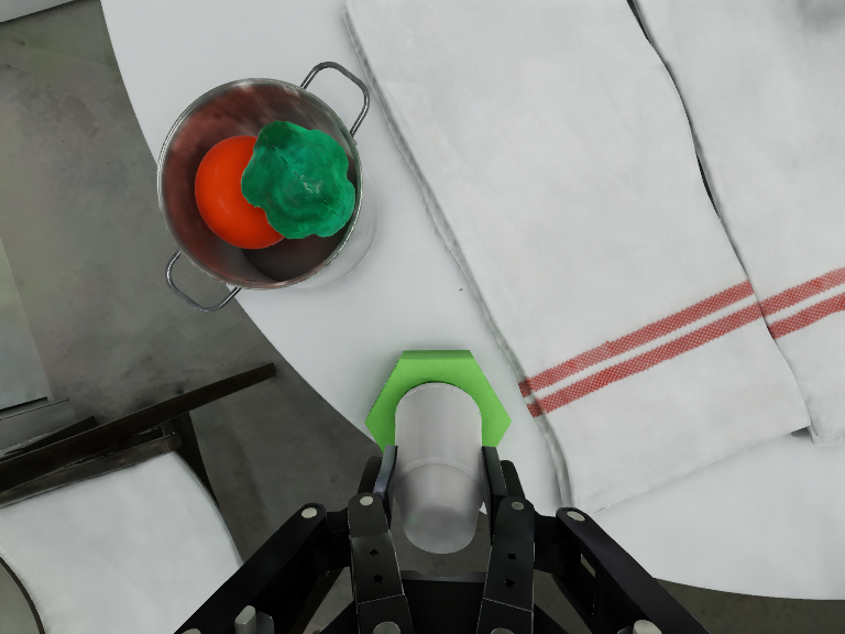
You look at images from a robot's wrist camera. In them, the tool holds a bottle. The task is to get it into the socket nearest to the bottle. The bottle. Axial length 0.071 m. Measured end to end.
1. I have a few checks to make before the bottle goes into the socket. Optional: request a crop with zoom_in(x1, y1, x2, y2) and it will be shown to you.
zoom_in(320, 260, 590, 530)
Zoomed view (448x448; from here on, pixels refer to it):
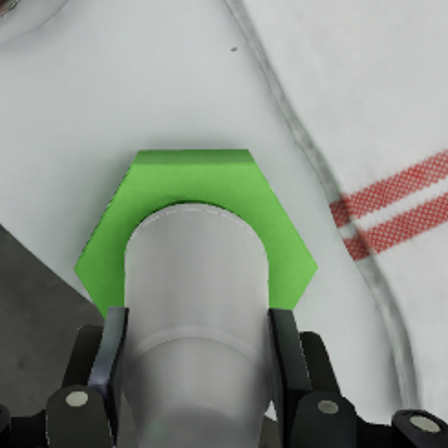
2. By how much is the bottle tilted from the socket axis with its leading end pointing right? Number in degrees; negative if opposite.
+1
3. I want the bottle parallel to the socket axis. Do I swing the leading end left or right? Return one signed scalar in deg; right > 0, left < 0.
-1
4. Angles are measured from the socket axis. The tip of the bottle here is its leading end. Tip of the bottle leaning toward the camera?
Yes
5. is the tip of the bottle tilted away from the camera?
no
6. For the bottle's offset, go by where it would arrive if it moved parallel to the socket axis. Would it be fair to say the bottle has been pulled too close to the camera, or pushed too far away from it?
pulled
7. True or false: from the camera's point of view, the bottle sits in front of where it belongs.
True
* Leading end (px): (196, 264)
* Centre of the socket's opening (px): (195, 268)
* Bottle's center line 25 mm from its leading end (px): (196, 313)
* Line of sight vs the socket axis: 18°
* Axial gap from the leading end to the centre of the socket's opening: 7 mm
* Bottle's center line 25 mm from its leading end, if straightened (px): (197, 291)
